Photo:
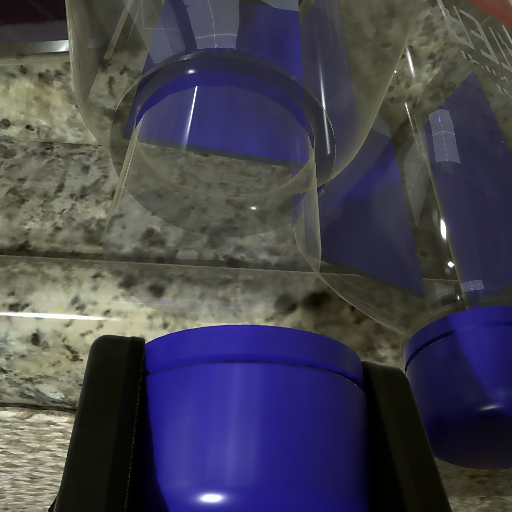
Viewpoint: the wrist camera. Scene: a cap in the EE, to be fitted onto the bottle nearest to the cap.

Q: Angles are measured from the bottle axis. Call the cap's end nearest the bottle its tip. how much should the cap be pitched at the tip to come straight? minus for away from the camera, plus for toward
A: -10.0°
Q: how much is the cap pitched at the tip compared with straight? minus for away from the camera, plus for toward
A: +10.0°
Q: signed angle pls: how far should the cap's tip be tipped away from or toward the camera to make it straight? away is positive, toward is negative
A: +10.0°
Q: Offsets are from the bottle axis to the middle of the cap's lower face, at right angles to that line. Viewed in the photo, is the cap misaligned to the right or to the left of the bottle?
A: Right
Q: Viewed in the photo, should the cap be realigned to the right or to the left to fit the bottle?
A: Left
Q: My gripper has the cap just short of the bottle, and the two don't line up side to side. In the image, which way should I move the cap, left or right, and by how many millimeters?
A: Left, 5 mm
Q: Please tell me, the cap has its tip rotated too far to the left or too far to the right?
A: Too far to the left.
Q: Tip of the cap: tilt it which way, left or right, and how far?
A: 1.9° to the right
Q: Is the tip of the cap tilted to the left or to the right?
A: The tip is tilted to the left.
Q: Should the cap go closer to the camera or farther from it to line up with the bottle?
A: Closer
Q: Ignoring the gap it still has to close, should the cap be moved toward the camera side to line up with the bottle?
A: Yes
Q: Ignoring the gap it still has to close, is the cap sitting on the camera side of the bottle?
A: No
